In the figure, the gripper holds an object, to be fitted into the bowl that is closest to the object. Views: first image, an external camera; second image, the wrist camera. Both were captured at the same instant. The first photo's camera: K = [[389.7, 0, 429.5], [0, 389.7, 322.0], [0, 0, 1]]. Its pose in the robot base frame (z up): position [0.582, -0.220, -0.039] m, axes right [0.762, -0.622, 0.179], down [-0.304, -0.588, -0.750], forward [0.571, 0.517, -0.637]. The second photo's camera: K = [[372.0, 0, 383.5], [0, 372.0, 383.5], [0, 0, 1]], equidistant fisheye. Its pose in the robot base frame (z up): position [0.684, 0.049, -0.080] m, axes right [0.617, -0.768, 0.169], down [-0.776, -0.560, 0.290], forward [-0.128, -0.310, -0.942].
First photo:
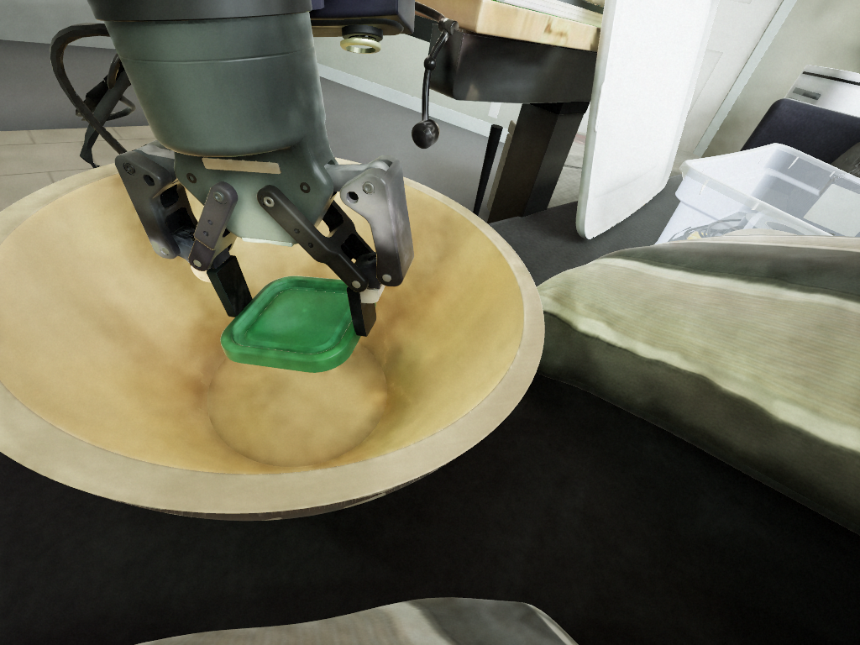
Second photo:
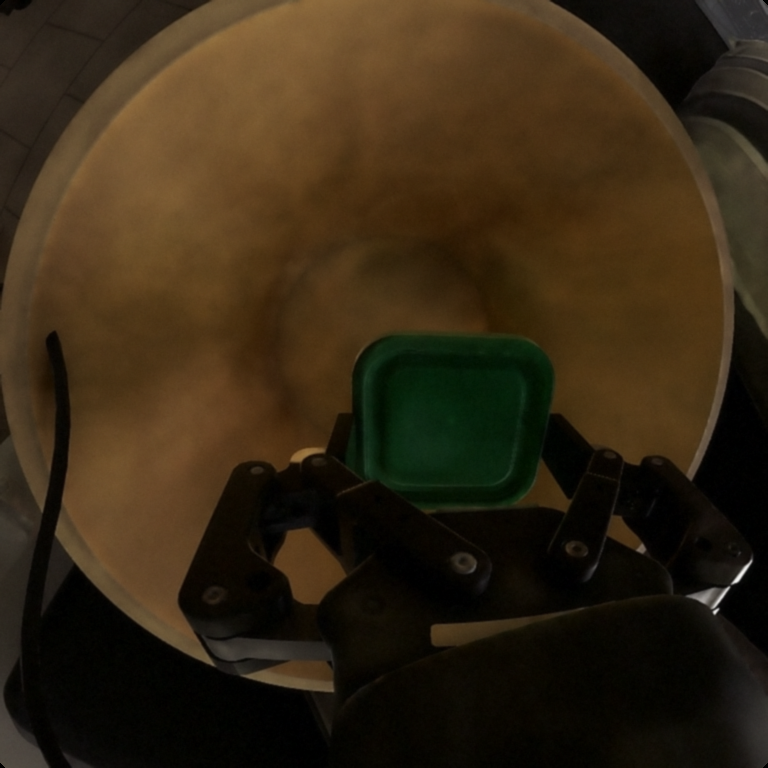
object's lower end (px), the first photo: (304, 323)
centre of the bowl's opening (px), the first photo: (305, 322)
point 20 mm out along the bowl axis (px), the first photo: (305, 300)
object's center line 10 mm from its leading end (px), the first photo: (300, 311)
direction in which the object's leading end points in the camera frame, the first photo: [0.05, 0.76, 0.64]
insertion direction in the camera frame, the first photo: [-0.18, 0.75, 0.64]
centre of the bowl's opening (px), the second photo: (432, 389)
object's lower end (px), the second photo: (450, 424)
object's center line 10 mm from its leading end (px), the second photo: (453, 434)
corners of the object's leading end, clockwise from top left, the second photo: (352, 328), (554, 336), (525, 498), (356, 497)
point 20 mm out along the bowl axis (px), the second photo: (446, 405)
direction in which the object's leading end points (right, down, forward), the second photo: [0.06, -0.33, 0.94]
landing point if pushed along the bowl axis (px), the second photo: (442, 415)
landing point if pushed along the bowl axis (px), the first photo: (305, 335)

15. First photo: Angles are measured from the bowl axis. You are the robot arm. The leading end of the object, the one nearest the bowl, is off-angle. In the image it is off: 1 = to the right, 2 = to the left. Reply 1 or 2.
1

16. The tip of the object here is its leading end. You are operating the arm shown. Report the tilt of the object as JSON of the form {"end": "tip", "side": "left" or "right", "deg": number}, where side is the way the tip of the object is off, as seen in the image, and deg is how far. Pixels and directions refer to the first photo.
{"end": "tip", "side": "right", "deg": 13}

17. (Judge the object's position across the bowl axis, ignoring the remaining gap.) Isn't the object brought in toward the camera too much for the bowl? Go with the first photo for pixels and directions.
Yes

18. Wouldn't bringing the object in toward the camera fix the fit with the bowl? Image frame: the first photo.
No

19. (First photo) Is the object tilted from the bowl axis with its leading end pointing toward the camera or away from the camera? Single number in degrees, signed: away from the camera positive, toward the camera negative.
-4

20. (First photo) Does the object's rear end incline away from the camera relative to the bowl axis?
yes

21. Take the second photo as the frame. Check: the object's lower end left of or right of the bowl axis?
right

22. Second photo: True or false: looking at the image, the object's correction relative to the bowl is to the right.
False

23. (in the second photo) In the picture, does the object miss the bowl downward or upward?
It misses downward in the picture.
